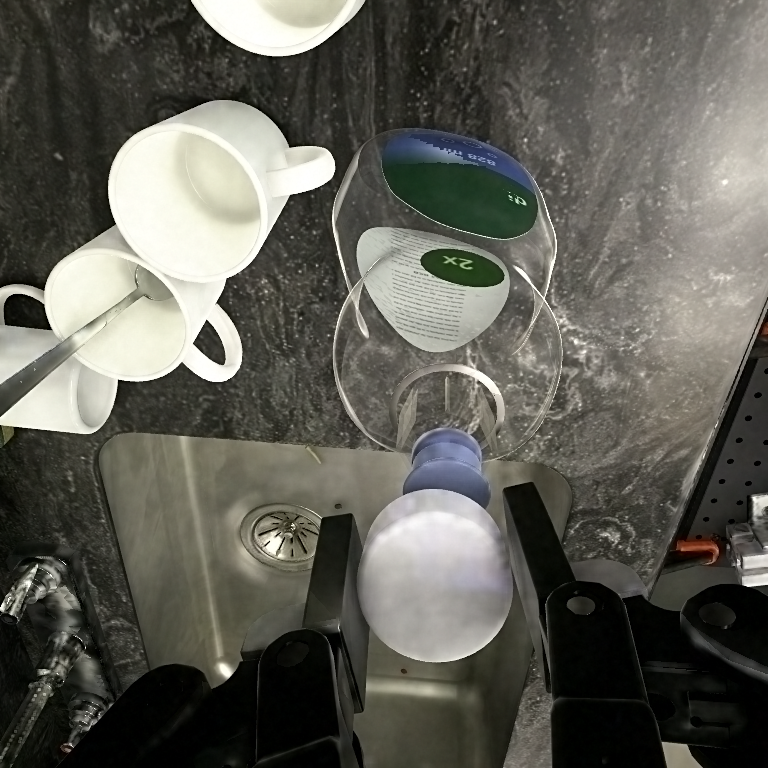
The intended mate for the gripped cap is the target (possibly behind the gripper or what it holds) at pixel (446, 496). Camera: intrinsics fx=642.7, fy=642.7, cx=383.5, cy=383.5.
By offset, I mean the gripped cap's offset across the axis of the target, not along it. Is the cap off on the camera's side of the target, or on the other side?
the other side

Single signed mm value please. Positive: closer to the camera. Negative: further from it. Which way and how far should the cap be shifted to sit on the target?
8.0

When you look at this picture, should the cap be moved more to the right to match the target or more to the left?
right

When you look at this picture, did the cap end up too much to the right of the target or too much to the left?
left

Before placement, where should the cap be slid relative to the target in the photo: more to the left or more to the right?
It should be slid more to the right.

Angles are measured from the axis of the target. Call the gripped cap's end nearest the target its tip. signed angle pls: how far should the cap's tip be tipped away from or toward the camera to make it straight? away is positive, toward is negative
-27°

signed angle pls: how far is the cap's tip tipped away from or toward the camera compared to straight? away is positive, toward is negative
+27°
